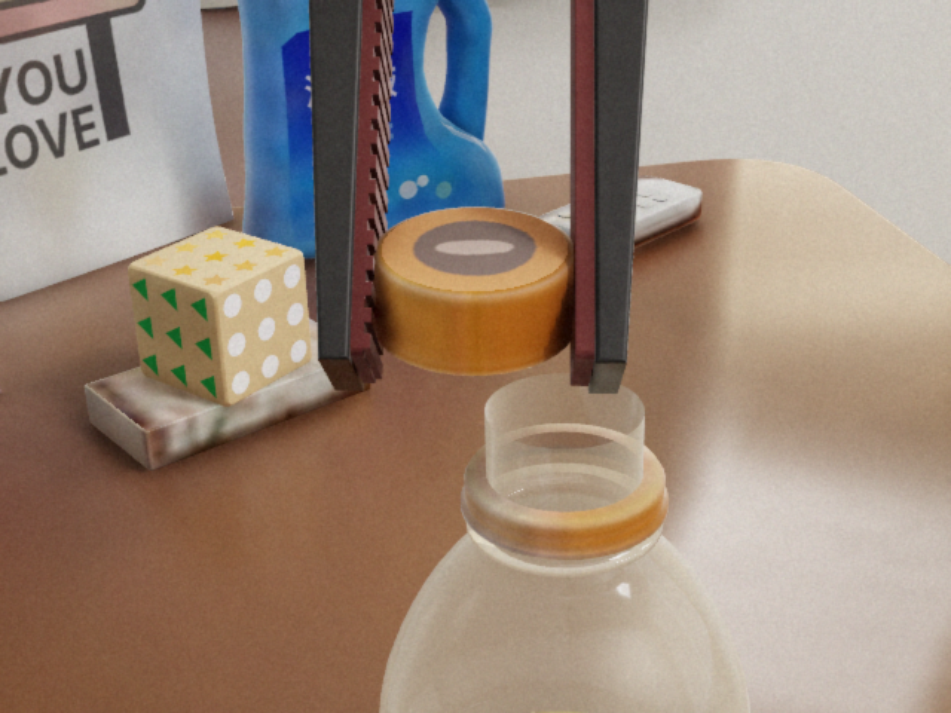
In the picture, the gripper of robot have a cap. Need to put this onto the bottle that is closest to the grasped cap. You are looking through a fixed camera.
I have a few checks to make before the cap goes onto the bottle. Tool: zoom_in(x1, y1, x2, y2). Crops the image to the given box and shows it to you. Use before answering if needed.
zoom_in(280, 80, 840, 640)
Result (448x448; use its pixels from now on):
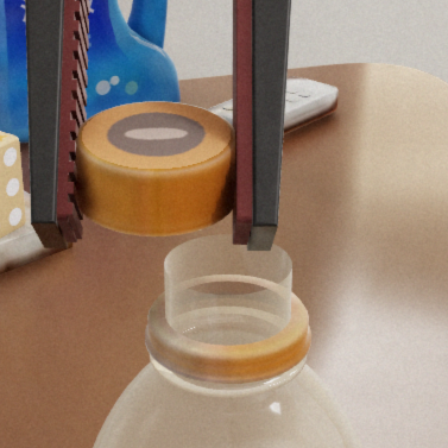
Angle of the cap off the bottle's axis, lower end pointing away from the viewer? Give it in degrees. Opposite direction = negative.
5
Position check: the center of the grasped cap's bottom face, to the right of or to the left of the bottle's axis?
Left
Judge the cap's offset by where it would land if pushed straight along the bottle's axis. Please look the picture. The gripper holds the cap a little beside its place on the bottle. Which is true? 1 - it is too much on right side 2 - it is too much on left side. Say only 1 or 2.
2
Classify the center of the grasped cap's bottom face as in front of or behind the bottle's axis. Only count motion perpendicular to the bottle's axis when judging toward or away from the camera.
Behind
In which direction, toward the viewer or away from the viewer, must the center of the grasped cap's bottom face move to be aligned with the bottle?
Toward
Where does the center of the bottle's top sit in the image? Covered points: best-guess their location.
(228, 311)
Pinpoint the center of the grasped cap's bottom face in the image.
(156, 194)
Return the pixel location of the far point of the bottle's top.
(225, 272)
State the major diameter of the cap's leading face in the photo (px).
162 px
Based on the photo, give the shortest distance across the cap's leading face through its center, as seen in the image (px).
80 px
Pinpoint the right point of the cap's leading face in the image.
(237, 195)
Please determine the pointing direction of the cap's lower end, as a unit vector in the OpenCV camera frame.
[0.01, 0.86, 0.51]
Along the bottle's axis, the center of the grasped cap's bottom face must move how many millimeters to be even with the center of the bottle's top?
26 mm
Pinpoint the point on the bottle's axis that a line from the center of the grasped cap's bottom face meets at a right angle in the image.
(228, 199)
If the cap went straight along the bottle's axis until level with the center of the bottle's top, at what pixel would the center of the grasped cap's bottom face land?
(159, 306)
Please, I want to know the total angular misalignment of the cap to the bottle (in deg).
5°
